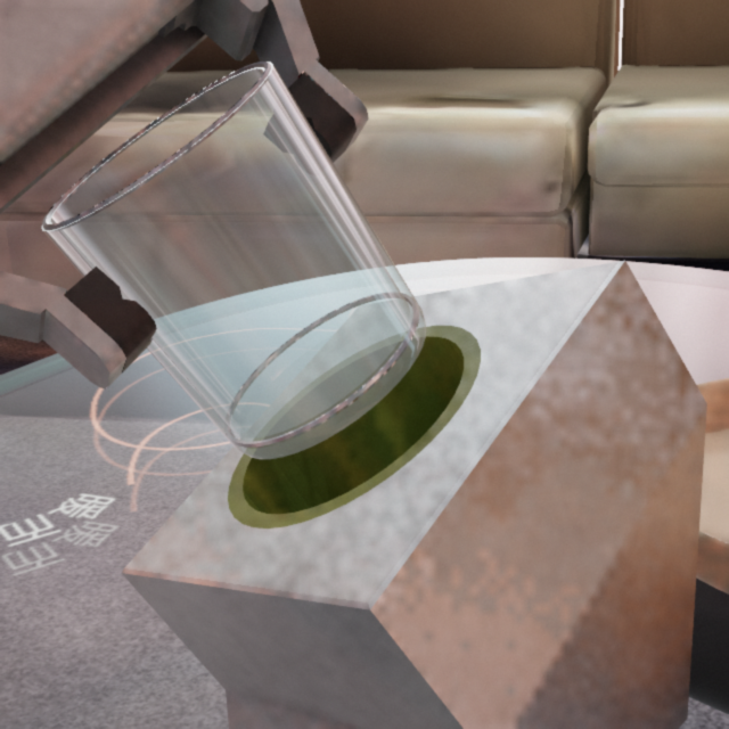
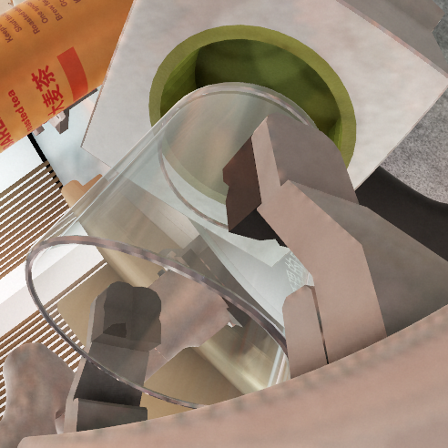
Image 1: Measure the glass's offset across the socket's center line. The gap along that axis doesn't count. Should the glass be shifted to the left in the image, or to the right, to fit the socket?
It should be shifted to the left.
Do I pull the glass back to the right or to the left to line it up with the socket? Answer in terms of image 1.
left
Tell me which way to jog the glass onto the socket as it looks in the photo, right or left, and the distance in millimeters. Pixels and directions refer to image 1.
Left, 2 millimeters
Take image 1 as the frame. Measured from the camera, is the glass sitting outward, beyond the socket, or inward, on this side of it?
Outward
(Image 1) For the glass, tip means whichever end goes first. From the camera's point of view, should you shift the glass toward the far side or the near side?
The near side
